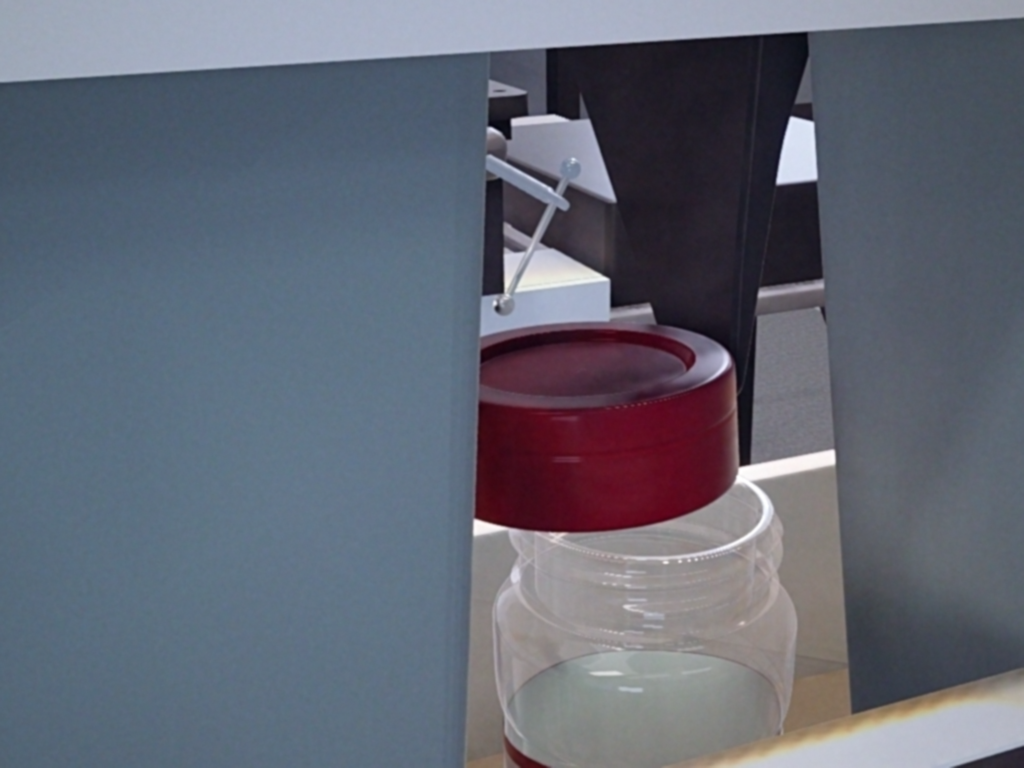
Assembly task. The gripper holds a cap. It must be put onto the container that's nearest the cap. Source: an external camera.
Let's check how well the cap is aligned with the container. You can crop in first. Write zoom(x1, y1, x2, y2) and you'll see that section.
zoom(200, 208, 760, 768)
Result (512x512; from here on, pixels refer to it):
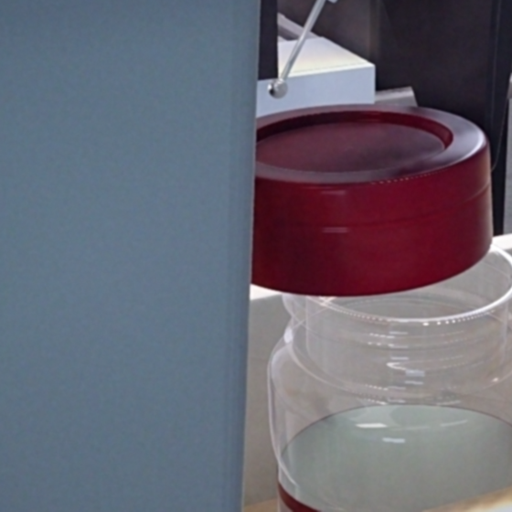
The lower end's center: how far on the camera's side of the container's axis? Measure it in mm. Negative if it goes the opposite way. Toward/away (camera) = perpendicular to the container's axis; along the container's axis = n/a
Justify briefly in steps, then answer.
Lower end at [350, 240], container at [407, 270]
Gap along the axis ≈ 4.1 mm
Pushed straight on, it lands at [350, 264]
Its miss has a component of 5.2 px away from the camera
Scale that way ≈ 2.64 px/mm
Offset = 5.2 / 2.64 = 2.0 mm
Answer: -2.0
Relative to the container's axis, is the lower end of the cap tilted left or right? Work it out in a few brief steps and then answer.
Lower end at [350, 240]
10 mm back along its center line: [348, 181]
If it were straight, that would be at [350, 181]
The difference has a component of 2.6 px left
At about 6.39 px/mm, that's 2.6 / 6.39 = 0.4 mm
Its upper end leans asin(0.4 / 10) = 2° that way, so its lower end points right
Answer: Right
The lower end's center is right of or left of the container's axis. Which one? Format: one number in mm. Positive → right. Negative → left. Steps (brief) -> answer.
Lower end at [350, 240], container at [407, 270]
Gap along the axis ≈ 4.1 mm
Pushed straight on, it lands at [350, 264]
Its miss has a component of 57.3 px left
Scale that way ≈ 6.3 px/mm
Offset = 57.3 / 6.3 = 9.1 mm
Answer: -9.1
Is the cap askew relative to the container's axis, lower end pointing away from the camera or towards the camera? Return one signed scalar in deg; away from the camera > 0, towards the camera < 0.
-2
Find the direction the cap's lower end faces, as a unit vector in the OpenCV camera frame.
[0.06, 0.95, 0.30]
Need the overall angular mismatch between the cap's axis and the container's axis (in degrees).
3°
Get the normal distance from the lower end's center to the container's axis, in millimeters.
9.3 mm
